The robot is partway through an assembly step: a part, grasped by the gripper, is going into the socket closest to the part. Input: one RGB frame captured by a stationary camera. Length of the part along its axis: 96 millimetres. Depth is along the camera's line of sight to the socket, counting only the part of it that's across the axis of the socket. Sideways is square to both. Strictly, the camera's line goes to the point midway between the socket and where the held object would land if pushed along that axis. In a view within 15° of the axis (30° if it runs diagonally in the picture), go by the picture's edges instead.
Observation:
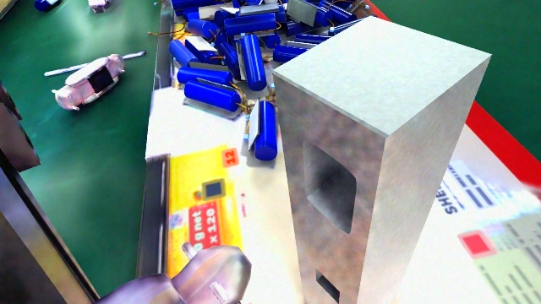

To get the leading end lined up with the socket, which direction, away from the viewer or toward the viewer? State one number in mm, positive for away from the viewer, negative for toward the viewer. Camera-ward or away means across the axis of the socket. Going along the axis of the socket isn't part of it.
-6.3
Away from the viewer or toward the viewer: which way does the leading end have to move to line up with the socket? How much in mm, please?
6.3 mm toward
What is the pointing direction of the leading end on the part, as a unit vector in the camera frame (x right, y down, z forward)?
[0.74, -0.61, 0.28]
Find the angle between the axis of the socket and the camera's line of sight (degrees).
64
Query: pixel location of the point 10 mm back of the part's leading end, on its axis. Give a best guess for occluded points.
(218, 280)
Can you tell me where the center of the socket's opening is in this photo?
(327, 189)
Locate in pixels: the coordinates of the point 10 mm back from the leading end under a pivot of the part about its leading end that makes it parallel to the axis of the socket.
(216, 278)
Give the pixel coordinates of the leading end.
(245, 255)
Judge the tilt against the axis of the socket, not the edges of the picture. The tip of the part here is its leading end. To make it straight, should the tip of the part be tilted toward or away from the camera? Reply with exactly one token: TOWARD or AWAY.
AWAY
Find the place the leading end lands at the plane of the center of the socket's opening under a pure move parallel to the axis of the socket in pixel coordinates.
(320, 195)
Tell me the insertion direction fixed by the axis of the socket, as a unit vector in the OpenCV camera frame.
[0.77, -0.52, 0.37]
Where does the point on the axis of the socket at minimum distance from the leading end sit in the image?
(247, 253)
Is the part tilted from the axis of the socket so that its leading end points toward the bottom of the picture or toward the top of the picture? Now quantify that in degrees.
4 degrees up
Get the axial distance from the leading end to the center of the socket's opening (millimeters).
30.9
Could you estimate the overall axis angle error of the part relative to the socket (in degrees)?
7
